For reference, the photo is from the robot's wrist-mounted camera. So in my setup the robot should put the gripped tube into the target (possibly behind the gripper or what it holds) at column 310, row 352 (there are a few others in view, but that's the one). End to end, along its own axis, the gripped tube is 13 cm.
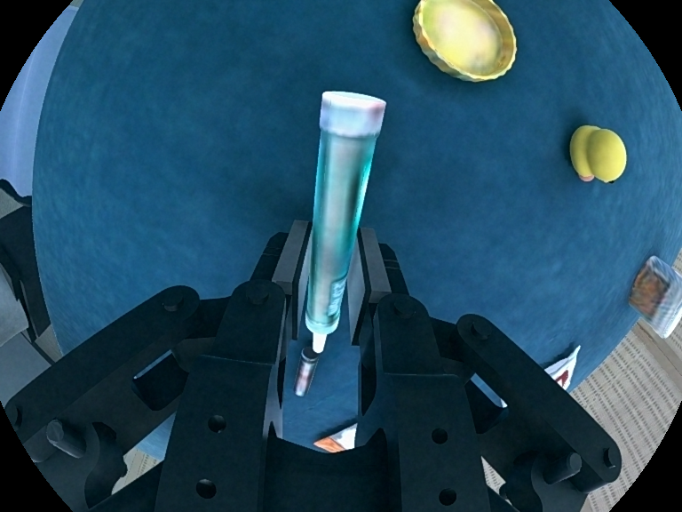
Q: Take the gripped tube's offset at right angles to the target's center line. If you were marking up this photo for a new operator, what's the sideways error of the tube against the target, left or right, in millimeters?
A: Right, 3 mm

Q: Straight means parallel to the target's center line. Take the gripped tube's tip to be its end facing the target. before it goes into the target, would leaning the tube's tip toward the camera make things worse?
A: no

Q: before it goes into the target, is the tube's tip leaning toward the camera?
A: no

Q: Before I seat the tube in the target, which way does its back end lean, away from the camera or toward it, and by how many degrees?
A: Toward the camera, by 17 degrees.

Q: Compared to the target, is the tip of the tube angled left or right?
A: Right.

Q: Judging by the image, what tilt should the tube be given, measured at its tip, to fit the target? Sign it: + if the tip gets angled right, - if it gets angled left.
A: -4°

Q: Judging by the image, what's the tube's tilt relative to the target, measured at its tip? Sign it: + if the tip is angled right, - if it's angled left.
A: 4°
